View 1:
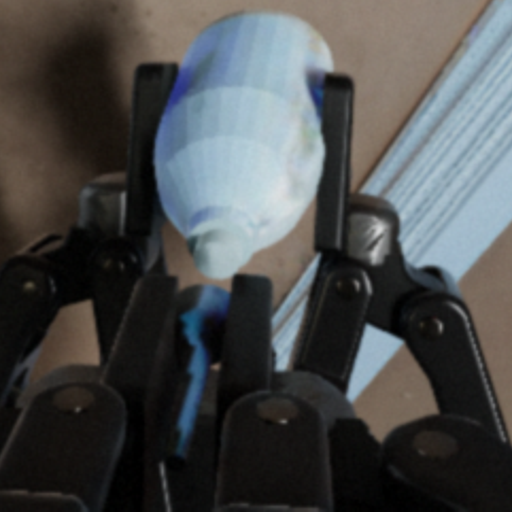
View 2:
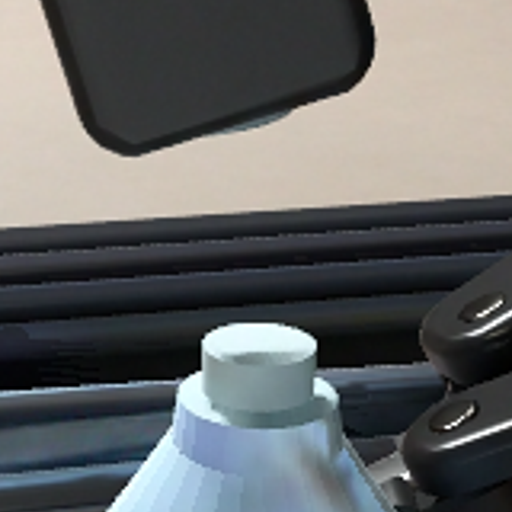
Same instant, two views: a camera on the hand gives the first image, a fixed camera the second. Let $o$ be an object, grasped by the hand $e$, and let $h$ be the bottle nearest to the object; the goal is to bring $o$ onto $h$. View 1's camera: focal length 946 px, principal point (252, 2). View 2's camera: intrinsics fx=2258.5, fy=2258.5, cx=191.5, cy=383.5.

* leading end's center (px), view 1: (205, 316)
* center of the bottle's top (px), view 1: (216, 261)
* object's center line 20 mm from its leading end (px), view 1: (187, 401)
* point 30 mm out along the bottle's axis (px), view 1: (188, 388)
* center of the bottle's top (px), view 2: (259, 344)
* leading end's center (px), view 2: (209, 113)
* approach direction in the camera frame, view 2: [-0.02, 0.92, 0.40]
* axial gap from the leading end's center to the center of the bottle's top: 18.5 mm
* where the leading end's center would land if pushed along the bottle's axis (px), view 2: (204, 339)
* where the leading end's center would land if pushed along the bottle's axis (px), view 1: (221, 243)
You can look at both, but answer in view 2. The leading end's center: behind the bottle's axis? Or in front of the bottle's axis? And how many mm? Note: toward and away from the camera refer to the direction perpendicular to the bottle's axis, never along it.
0.6 mm behind
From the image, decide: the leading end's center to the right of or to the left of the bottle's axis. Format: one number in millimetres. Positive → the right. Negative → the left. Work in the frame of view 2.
-4.4
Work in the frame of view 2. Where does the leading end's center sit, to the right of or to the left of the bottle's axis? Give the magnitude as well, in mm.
4.4 mm left
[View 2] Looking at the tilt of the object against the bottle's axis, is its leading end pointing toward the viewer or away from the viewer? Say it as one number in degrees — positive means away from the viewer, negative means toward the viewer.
-1
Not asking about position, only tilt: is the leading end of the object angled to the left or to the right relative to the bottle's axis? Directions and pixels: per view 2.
right
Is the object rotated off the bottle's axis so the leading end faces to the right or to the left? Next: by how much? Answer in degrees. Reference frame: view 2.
8° right
